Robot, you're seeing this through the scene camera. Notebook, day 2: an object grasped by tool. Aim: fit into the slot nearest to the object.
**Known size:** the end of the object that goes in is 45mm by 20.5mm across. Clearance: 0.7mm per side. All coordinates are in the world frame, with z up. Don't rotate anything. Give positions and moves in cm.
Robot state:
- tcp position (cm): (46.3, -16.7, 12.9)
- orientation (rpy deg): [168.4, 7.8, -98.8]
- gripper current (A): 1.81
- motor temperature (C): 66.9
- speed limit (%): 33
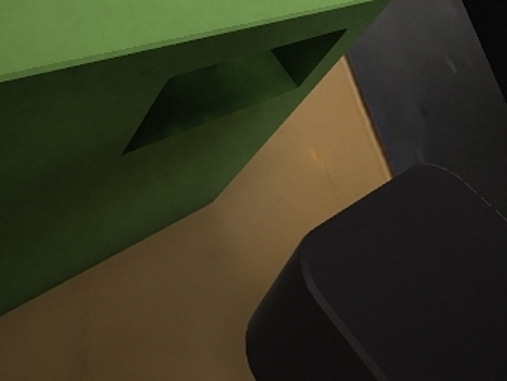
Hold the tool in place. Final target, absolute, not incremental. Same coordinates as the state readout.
(46.3, -16.7, 12.9)
